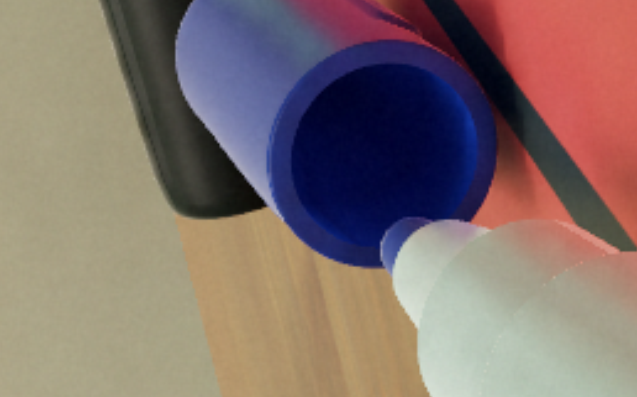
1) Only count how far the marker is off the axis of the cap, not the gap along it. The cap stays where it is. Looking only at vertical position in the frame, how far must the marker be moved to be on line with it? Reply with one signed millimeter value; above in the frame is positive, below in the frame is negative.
+1 mm
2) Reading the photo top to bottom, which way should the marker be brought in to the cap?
Toward the top
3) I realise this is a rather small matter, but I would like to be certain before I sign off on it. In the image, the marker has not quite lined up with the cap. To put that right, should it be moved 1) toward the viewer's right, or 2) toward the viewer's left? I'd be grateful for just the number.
1
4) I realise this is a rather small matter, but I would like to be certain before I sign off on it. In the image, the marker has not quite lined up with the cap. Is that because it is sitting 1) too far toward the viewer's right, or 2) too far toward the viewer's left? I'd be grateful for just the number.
2
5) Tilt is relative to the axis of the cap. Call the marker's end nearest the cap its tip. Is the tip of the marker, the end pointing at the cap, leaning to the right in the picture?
No
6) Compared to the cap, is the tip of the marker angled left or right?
Left.
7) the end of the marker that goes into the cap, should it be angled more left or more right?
right
